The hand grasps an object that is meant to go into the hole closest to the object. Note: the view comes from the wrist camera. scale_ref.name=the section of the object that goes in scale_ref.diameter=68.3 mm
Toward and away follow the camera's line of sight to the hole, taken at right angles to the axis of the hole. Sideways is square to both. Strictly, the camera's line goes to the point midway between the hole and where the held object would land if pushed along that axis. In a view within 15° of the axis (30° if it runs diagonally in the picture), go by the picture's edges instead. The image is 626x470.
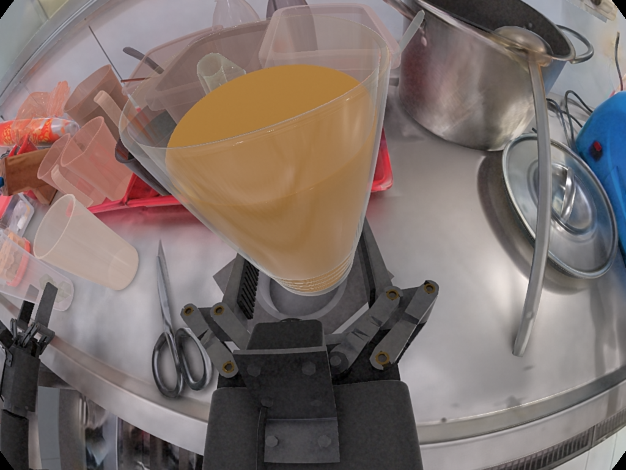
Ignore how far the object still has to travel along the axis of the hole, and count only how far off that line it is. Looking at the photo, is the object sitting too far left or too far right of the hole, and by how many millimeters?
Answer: Too far right, 16 mm
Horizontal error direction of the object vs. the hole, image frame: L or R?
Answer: R
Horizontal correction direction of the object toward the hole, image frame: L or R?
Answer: L
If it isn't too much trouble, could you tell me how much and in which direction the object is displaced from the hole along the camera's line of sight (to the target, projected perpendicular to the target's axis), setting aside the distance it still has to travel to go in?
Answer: 2 mm away from the camera
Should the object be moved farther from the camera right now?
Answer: No
